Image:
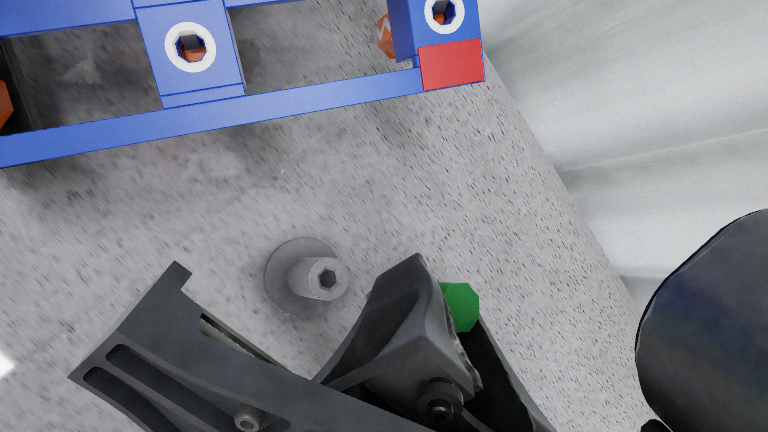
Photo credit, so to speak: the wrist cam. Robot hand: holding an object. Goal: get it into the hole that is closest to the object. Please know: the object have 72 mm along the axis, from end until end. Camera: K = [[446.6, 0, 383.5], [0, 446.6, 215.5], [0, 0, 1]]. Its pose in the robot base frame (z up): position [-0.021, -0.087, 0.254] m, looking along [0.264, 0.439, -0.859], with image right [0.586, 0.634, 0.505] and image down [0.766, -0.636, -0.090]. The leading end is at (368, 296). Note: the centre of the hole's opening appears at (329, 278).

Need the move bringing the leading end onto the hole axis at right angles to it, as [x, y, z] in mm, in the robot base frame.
[-11.5, -1.4, 0.0]

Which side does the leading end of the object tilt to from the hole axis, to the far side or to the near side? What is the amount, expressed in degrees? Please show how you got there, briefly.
If it were straight, the object would be seen about 29° from end-on
It's seen about 25° from end-on
Its tail end leans 29 - 25 = 4° to the near side, so its leading end points to the far side
Answer: 4 degrees to the far side

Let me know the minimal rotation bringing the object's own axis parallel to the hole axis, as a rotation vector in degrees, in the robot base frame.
[-2, 3, 0]

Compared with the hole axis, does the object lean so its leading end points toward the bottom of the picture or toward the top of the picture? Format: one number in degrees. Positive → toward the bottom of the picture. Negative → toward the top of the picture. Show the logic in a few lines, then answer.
Leading end at (368, 296)
50 mm back along its center line: (424, 303)
If it were straight, that would be at (431, 305)
The difference has a component of 1.0 px toward the top of the picture
At about 2.73 px/mm, that's 1.0 / 2.73 = 0.4 mm
Its tail end leans asin(0.4 / 50) = 0° that way
Answer: 0

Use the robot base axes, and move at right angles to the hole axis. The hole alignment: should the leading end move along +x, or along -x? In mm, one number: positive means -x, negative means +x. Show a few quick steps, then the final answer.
Move toward the bottom of the picture ≈ -6.3 mm, along [0.65, -0.76, 0.00]
Move to the far side ≈ -9.6 mm, along [0.76, 0.65, 0.00]
x: -6.3 × 0.65 + -9.6 × 0.76 = -11.4 mm
Answer: 11.4

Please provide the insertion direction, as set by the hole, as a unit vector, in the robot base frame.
[0.00, 0.00, -1.00]

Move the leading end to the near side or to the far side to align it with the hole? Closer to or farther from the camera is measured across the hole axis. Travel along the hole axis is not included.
near side
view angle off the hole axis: 23 degrees
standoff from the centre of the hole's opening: 25.8 mm
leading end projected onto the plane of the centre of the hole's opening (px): (344, 293)
